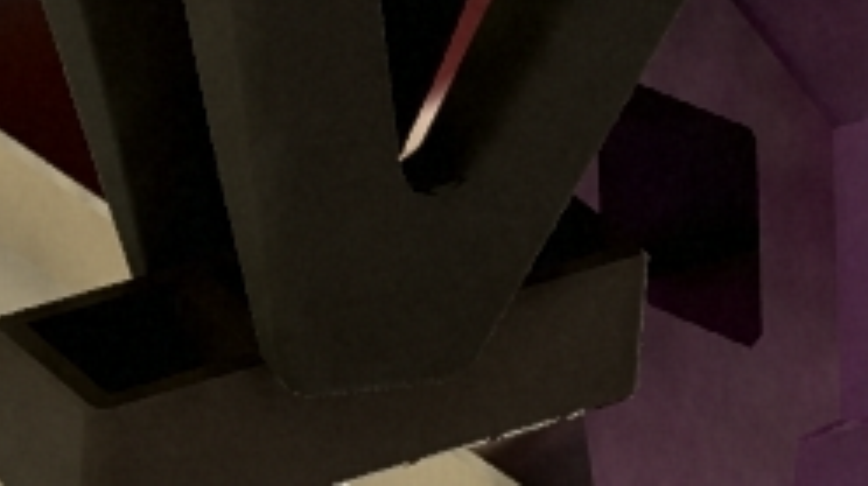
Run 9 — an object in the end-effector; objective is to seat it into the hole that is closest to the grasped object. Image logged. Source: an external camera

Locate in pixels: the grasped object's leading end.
(590, 281)
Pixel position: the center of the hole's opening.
(678, 208)
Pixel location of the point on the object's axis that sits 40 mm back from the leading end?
(84, 429)
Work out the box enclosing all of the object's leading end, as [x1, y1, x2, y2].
[524, 160, 658, 404]
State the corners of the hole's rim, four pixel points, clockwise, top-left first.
(594, 65), (756, 130), (762, 353), (601, 284)
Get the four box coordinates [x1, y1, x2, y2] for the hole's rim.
[594, 65, 762, 353]
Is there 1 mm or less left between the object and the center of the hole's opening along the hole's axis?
No
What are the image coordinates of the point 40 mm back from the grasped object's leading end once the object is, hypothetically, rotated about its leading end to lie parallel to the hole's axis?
(89, 417)
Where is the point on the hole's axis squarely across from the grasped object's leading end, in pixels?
(568, 237)
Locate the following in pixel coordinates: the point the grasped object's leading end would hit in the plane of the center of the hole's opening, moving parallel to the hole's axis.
(700, 252)
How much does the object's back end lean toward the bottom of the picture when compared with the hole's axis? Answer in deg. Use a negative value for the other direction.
1
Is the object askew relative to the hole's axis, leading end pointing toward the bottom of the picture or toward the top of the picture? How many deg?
Up, 1°
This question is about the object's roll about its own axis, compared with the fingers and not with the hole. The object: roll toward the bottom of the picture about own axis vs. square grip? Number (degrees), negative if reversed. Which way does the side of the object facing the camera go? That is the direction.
8
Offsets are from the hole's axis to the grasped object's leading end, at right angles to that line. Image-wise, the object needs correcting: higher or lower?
Higher
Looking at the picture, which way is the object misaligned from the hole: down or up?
Down
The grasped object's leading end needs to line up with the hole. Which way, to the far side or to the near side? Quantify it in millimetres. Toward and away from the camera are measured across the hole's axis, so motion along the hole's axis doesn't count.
Far side, 1 mm
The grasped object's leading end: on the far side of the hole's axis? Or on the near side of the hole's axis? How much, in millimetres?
Near side, 1 mm
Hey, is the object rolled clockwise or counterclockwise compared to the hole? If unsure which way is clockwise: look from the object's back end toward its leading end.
Clockwise
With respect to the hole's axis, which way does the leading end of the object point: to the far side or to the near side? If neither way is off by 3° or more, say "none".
none
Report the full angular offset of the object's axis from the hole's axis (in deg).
2°
